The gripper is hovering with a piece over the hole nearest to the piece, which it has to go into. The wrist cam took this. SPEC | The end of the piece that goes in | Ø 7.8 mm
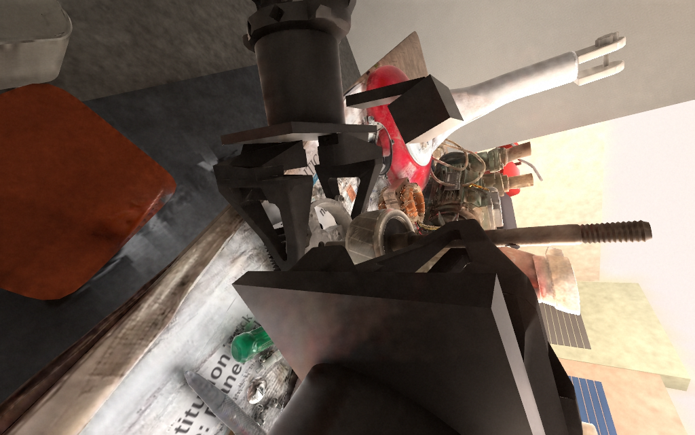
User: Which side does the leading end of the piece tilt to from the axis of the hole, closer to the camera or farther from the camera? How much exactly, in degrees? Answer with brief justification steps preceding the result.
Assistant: If it were straight, the piece would be seen about 50° from end-on
It's seen about 41° from end-on
Its tail end leans 50 - 41 = 9° closer to the camera, so its leading end points farther from the camera
=> 9 degrees farther
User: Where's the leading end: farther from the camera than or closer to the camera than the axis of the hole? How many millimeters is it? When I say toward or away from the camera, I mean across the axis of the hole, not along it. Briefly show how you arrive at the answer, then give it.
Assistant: Leading end at x=328, y=246, hole at x=321, y=246
Gap along the axis ≈ 11.0 mm
Pushed straight in, it lands at x=318, y=246
Its miss has a component of 2.9 px closer to the camera
Scale that way ≈ 0.78 px/mm
Offset = 2.9 / 0.78 = 3.7 mm
=> 3.7 mm closer
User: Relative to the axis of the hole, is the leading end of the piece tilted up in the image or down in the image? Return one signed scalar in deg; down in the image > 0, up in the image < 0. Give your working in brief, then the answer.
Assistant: Leading end at x=328, y=246
50 mm back along its center line: x=376, y=243
If it were straight, that would be at x=382, y=242
The difference has a component of 0.6 px down in the image
At about 1.45 px/mm, that's 0.6 / 1.45 = 0.4 mm
Its tail end leans asin(0.4 / 50) = 0° that way
=> 0
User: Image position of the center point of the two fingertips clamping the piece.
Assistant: x=468, y=230
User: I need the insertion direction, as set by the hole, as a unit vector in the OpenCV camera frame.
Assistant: [-0.81, 0.11, 0.57]
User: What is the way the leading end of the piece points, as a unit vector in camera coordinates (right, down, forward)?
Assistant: [-0.71, 0.11, 0.69]
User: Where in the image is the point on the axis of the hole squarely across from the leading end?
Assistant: x=331, y=245
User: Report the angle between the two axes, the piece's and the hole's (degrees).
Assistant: 9
